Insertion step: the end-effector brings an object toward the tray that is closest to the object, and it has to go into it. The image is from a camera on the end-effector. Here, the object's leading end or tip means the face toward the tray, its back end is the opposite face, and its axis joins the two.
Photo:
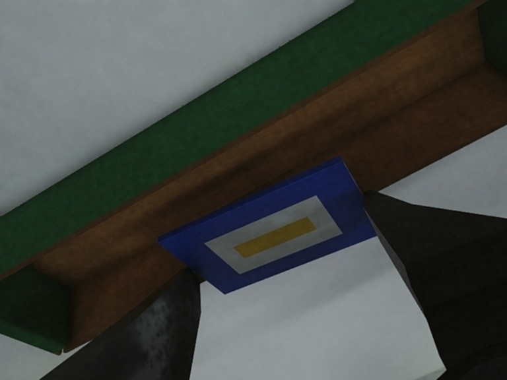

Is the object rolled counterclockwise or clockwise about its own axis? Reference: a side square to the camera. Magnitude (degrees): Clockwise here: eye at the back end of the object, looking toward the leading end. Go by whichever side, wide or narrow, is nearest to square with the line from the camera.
20° counterclockwise
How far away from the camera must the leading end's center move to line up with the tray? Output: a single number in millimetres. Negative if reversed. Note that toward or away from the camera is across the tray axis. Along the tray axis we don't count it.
-10
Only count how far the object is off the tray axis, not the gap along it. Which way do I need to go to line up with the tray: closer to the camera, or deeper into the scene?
Closer to the camera.
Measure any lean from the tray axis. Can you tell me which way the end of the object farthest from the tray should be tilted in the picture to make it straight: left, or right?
Right
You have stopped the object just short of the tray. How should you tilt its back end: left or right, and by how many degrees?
Right, 7°
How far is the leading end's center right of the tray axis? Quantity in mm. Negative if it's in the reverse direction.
+6
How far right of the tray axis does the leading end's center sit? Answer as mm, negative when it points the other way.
+6
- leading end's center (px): (273, 231)
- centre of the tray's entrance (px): (247, 204)
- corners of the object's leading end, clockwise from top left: (157, 236), (340, 154), (381, 227), (223, 288)
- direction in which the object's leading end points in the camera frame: [-0.11, -0.74, 0.67]
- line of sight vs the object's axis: 54°
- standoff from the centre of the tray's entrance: 8 mm
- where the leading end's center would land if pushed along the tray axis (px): (267, 216)
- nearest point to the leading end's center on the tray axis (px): (252, 220)
